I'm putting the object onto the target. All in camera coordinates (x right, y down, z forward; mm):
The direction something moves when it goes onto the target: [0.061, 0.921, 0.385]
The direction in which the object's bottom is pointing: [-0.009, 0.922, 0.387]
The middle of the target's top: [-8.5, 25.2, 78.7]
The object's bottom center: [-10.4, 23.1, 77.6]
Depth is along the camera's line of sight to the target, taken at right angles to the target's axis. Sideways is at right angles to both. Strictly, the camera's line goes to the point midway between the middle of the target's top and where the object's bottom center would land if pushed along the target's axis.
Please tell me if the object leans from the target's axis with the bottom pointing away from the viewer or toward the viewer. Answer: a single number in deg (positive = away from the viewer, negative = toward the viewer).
1

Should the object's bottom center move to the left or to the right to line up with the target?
right

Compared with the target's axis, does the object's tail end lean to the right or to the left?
right
